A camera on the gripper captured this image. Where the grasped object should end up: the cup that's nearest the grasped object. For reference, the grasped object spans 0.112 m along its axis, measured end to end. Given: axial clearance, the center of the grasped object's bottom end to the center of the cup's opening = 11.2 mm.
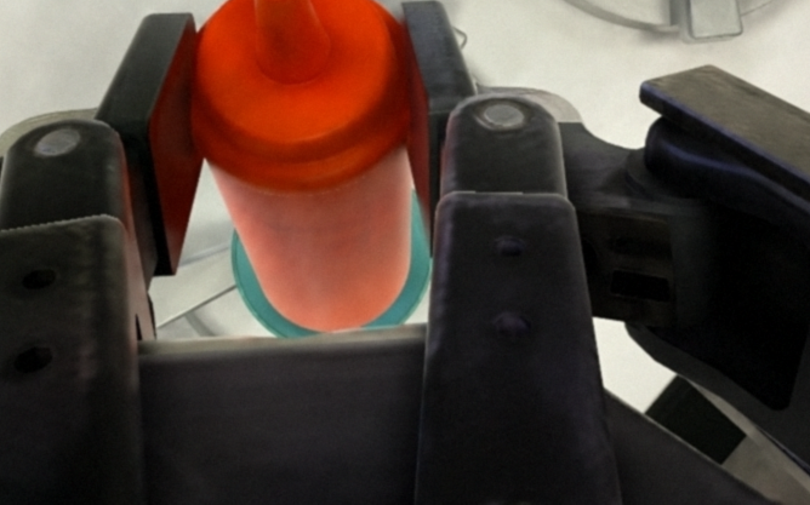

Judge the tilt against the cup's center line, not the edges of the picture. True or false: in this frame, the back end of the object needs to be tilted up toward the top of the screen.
False
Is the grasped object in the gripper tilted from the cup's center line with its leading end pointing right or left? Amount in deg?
4 degrees right
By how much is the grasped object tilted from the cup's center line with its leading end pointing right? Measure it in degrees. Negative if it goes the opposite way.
4
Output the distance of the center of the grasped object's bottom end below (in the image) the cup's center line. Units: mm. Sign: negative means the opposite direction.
-0.4
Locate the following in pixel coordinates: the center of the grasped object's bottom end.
(333, 257)
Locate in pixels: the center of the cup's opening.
(334, 251)
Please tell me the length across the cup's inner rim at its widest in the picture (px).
195
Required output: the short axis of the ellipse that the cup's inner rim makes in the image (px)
190
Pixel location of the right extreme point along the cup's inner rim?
(430, 250)
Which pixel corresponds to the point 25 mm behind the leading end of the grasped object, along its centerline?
(326, 219)
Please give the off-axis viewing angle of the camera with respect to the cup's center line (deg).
9
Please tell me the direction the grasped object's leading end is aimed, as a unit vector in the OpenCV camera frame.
[-0.01, 0.44, 0.90]
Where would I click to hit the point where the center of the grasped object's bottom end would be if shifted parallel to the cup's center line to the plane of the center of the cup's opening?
(332, 249)
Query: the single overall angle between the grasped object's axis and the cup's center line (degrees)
27
